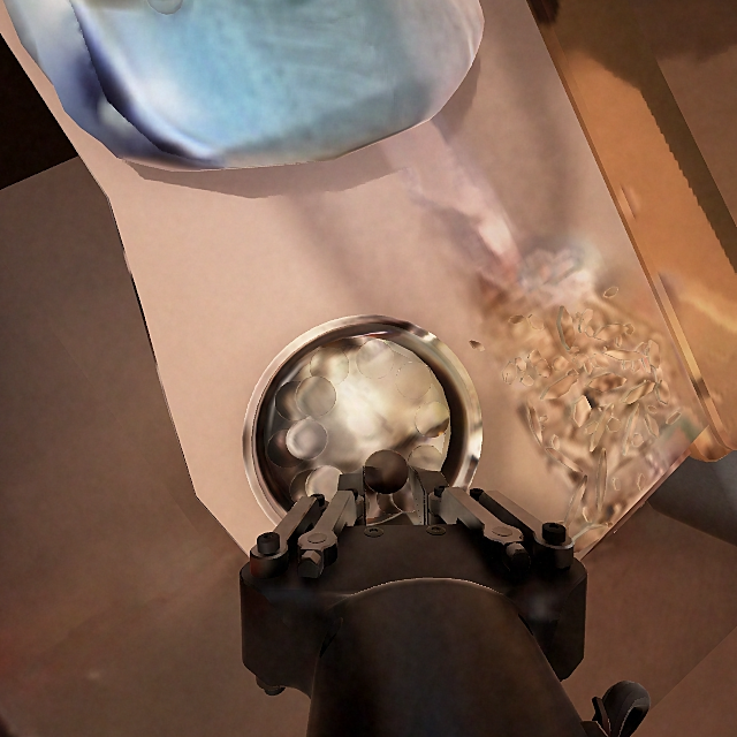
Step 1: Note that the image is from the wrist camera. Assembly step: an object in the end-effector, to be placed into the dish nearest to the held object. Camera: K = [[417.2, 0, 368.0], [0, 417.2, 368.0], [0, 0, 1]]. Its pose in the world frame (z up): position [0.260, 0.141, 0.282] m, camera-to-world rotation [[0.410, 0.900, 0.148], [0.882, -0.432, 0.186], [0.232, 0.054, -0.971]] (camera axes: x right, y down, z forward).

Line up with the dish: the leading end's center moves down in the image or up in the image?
Up
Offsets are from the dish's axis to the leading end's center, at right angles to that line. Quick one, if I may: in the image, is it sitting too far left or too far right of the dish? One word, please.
right
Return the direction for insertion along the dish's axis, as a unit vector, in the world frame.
[0.00, 0.00, -1.00]
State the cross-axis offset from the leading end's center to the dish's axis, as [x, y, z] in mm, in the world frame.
[-12.2, 3.2, 0.0]
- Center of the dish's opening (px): [370, 438]
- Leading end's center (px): [385, 471]
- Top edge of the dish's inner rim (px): [370, 323]
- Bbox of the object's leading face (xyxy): [363, 449, 408, 493]
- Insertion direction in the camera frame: [-0.23, -0.05, 0.97]
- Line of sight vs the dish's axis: 19°
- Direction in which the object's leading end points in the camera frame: [-0.02, -0.10, 0.99]
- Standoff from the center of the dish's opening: 26 mm
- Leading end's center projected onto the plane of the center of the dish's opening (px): [374, 458]
